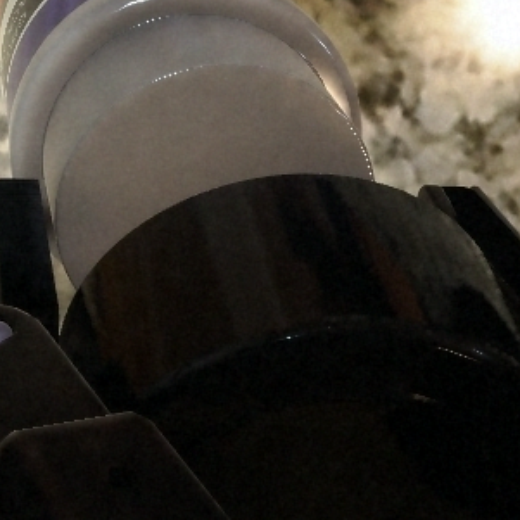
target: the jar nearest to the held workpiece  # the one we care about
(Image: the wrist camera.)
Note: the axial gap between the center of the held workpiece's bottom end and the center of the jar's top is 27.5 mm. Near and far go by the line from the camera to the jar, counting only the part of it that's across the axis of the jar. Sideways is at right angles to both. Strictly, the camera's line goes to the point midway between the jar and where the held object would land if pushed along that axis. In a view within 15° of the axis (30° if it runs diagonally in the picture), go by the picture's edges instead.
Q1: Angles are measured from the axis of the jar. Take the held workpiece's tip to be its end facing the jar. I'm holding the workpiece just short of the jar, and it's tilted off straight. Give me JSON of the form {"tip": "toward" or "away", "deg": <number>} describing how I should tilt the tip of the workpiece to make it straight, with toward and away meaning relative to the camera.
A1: {"tip": "away", "deg": 10}
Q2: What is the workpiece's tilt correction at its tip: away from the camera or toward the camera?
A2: The tip needs 10° away from the camera.
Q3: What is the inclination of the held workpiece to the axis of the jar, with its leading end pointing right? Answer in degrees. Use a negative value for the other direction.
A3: 5
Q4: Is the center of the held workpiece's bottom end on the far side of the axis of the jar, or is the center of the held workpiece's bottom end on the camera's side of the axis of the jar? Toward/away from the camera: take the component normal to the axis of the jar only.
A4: far side
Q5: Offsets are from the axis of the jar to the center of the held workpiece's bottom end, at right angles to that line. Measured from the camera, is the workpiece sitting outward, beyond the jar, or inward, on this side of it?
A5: Outward
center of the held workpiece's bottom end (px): x=276, y=351
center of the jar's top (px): x=215, y=215
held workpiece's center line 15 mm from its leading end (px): x=309, y=463
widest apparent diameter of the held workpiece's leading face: 446 px
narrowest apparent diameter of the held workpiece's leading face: 322 px
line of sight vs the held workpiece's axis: 45 degrees
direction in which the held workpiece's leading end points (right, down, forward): [-0.01, -0.54, 0.84]
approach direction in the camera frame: [-0.03, -0.36, 0.93]
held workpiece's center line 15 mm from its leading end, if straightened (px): x=315, y=437
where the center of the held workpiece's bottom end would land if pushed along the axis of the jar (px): x=222, y=230
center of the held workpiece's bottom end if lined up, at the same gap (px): x=268, y=334
